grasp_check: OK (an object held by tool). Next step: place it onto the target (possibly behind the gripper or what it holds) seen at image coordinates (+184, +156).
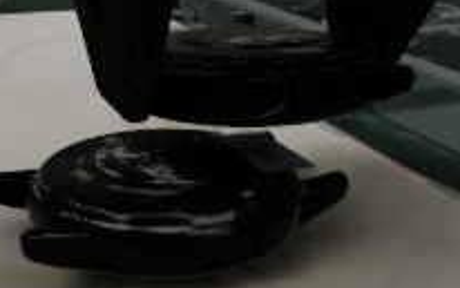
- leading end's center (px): x=250, y=102
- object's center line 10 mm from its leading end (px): x=250, y=45
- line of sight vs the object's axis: 78°
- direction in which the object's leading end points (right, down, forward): [0.00, 0.97, 0.23]

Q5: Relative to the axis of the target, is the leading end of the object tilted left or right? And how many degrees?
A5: 1° right

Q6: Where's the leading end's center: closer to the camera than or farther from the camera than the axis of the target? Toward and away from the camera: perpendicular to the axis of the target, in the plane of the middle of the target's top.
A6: farther

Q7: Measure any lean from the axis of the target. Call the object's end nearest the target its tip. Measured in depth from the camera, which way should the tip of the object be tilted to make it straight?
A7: Away from the camera

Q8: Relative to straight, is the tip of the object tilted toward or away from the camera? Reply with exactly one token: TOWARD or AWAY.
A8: TOWARD
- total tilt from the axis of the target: 5°
